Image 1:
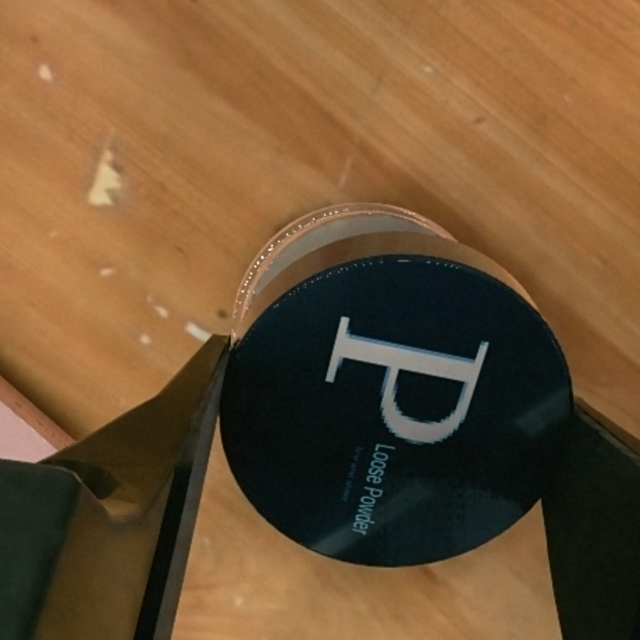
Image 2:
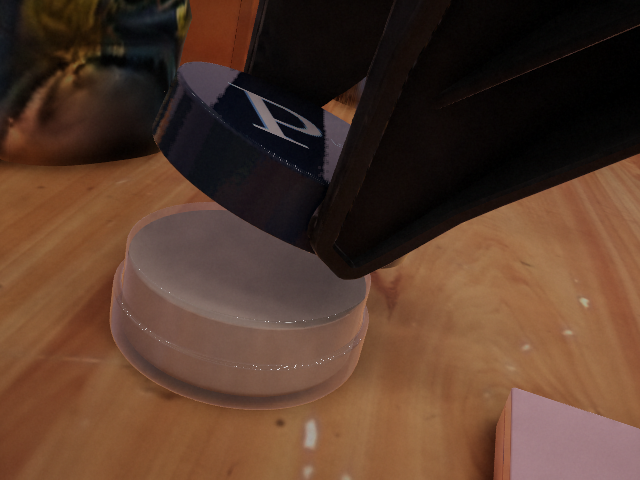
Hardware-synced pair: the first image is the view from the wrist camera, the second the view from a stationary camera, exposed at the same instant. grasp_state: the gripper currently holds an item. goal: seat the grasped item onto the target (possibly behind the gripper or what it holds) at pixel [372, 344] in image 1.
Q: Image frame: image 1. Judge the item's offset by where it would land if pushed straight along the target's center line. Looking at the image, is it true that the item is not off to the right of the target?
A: No
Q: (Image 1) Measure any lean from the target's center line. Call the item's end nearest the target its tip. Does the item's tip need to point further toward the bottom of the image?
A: Yes
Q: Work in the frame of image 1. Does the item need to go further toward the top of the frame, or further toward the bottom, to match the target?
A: Further toward the top
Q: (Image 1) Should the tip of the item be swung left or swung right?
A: It should be swung left.
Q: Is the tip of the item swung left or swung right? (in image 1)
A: It's swung right.
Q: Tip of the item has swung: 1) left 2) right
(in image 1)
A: 2
